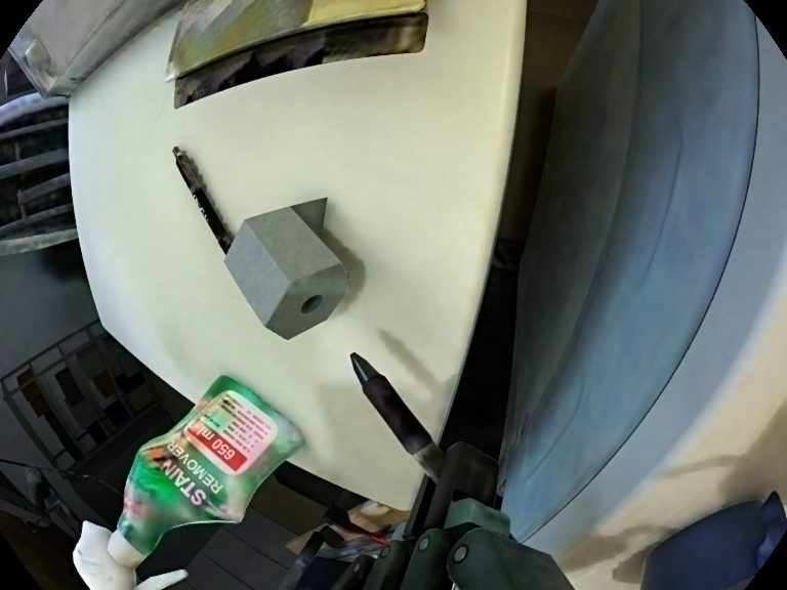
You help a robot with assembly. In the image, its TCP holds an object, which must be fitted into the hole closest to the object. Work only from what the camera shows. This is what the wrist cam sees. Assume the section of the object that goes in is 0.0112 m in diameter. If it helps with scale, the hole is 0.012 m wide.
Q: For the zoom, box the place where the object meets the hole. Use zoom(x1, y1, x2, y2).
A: zoom(260, 230, 450, 420)
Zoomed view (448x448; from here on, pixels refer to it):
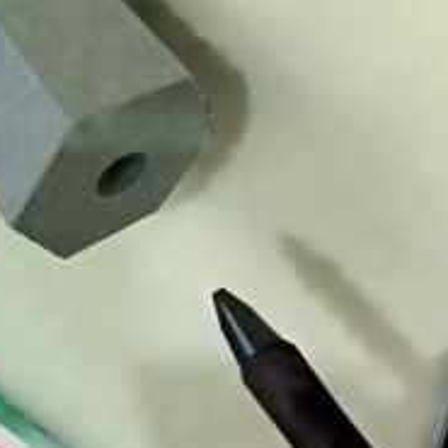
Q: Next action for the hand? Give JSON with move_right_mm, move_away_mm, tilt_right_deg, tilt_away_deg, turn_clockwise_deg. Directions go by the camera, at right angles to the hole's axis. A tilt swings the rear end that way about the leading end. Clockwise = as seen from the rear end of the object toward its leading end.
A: {"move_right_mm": 0.1, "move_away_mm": -0.1, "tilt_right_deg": 5, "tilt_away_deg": 4, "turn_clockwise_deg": 0}
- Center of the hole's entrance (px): (121, 175)
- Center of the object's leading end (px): (217, 292)
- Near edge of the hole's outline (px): (112, 163)
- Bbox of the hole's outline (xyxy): [96, 152, 146, 196]
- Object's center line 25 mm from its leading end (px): (298, 405)
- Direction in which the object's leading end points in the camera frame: [-0.58, -0.70, 0.41]
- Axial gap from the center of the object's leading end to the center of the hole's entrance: 0.0302 m
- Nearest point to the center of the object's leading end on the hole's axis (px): (218, 291)
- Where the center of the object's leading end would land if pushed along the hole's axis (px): (121, 175)
